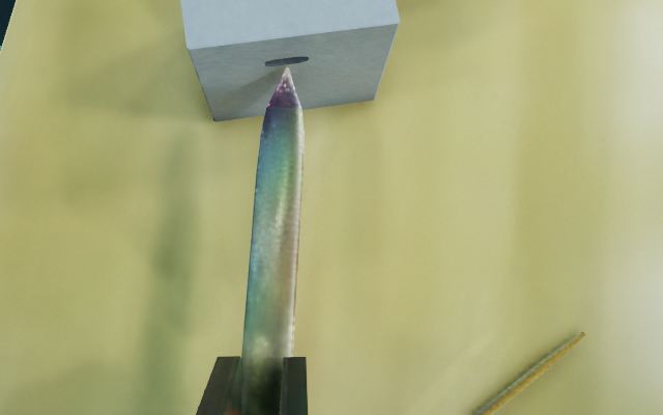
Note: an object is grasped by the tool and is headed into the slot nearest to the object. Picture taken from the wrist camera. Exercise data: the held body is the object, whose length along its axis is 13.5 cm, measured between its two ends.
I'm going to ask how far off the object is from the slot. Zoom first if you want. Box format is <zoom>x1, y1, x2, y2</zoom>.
<zoom>200, 20, 390, 210</zoom>
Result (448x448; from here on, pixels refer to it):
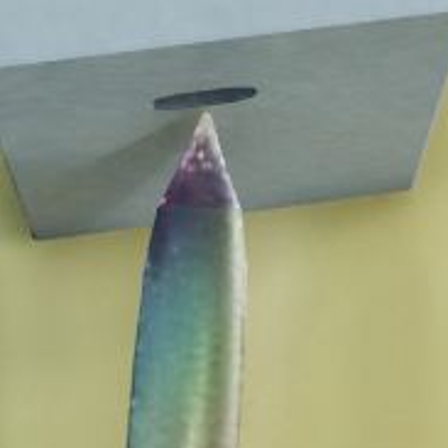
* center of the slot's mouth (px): [204, 98]
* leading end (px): [206, 112]
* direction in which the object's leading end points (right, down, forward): [0.05, -0.97, 0.24]
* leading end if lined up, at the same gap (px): [205, 109]
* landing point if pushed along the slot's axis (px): [204, 102]
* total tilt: 13°
